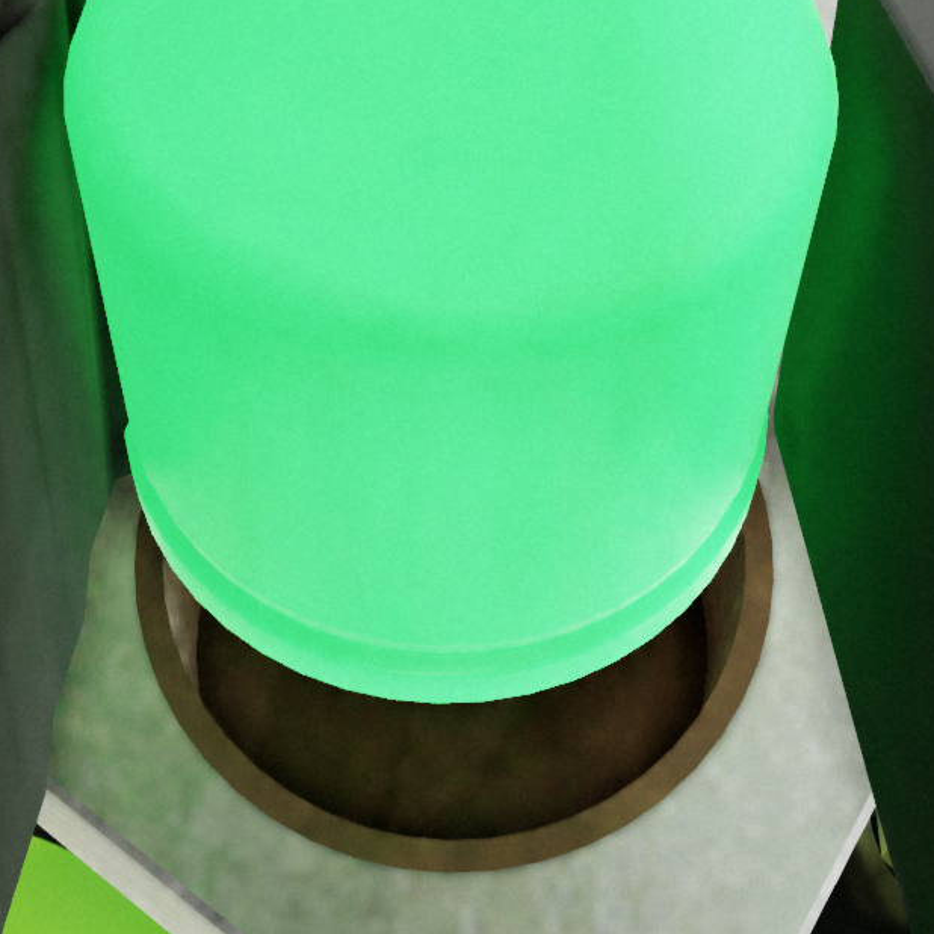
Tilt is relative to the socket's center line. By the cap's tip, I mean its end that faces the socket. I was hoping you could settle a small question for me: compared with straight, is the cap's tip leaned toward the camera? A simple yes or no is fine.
Yes
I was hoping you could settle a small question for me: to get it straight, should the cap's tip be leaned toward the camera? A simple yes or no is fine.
No
